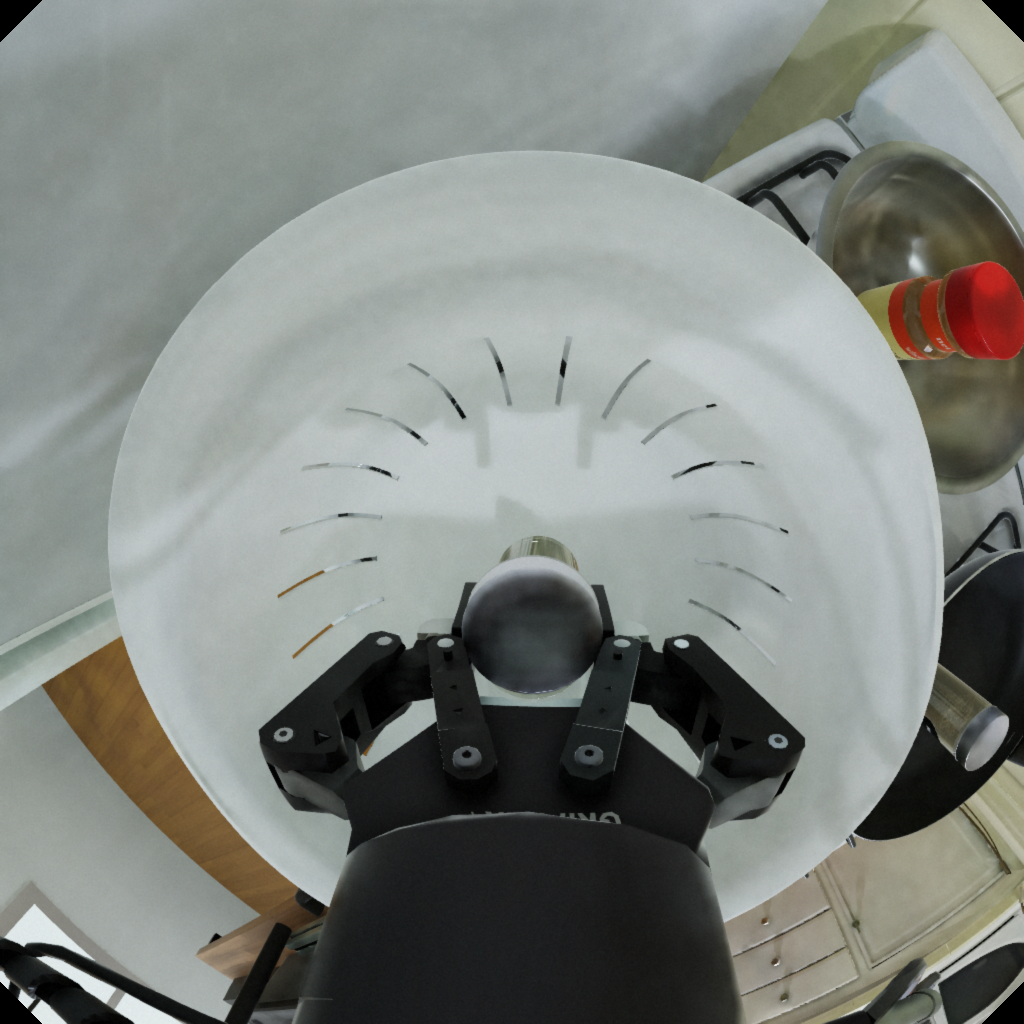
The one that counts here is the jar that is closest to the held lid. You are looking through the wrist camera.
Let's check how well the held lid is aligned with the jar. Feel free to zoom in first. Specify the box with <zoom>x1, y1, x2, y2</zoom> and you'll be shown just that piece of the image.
<zoom>390, 400, 750, 760</zoom>
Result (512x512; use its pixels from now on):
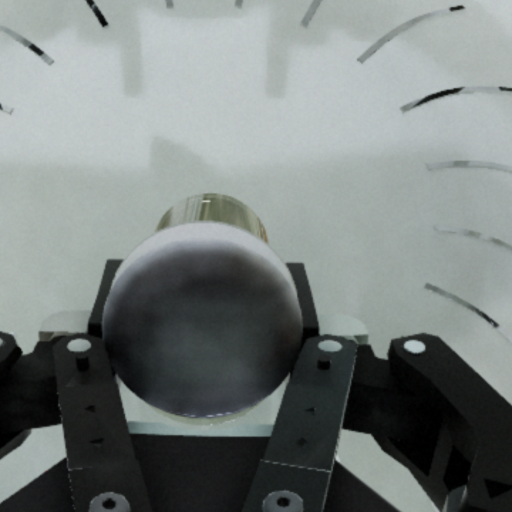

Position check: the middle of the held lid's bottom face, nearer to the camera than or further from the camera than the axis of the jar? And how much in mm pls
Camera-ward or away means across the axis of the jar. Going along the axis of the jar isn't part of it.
nearer, 16.2 mm

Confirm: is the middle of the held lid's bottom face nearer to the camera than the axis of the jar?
yes

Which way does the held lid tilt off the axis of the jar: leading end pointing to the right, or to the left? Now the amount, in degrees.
0 deg

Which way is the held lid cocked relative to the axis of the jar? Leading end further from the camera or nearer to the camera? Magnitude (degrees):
further, 2 deg
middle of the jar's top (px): (202, 363)
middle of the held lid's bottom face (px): (203, 310)
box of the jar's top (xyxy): [126, 293, 280, 425]
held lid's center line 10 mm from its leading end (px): (202, 328)
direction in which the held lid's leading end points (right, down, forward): [0.06, -0.18, 0.98]
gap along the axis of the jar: 3.5 mm
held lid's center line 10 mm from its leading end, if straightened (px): (201, 329)
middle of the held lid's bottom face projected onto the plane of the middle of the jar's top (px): (203, 304)
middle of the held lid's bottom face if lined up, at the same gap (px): (202, 370)
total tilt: 2 deg
